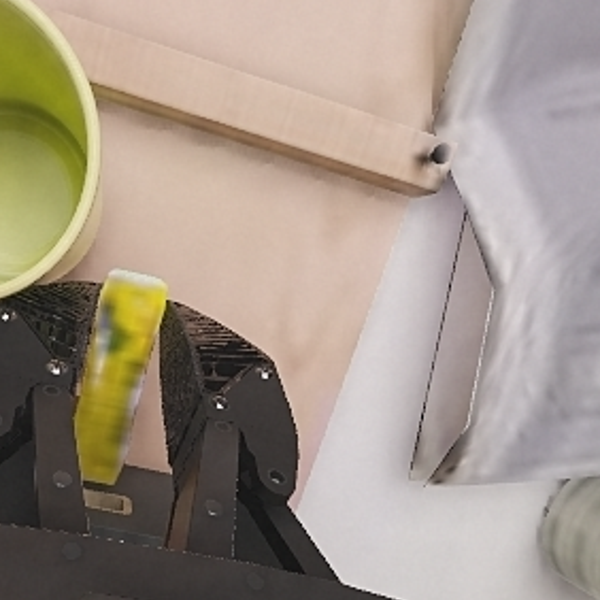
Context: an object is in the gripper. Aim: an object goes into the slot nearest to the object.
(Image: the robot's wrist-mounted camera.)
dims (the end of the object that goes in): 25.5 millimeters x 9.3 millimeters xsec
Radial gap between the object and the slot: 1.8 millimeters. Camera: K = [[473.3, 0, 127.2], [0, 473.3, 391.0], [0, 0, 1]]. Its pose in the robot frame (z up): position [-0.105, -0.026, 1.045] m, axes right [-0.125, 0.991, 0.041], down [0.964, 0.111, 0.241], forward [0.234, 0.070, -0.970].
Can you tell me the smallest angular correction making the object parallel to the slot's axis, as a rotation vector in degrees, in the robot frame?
[-2, -15, -1]
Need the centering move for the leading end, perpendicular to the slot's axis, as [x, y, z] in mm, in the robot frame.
[0.1, 0.8, 14.1]
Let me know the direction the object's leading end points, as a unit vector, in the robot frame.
[0.96, -0.09, -0.26]
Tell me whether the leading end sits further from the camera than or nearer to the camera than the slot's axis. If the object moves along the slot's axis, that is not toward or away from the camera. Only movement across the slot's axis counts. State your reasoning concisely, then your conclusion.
Leading end at (90, 476), slot at (89, 498)
Gap along the axis ≈ 3.4 mm
Pushed straight in, it lands at (89, 483)
Its miss has a component of 14.3 px further from the camera
Scale that way ≈ 1.02 px/mm
Offset = 14.3 / 1.02 = 14.0 mm
So: Further
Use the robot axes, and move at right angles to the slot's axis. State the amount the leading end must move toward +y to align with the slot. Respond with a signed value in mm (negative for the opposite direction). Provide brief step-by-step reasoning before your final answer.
Move to the right ≈ 1.7 mm, along [0.11, 0.99, 0.07]
Move further from the camera ≈ -14.0 mm, along [0.01, 0.07, -1.00]
y: 1.7 × 0.99 + -14.0 × 0.07 = 0.7 mm
So: 0.7
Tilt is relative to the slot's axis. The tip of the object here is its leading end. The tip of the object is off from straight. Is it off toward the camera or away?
away
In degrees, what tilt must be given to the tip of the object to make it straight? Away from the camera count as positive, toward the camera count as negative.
-15°
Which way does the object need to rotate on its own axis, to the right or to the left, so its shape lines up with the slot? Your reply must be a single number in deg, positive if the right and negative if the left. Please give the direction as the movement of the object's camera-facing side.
-1
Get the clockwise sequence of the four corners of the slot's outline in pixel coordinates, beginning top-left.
(57, 484), (123, 497), (124, 512), (53, 498)
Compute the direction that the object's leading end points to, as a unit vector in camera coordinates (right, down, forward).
[-0.22, 0.85, 0.47]
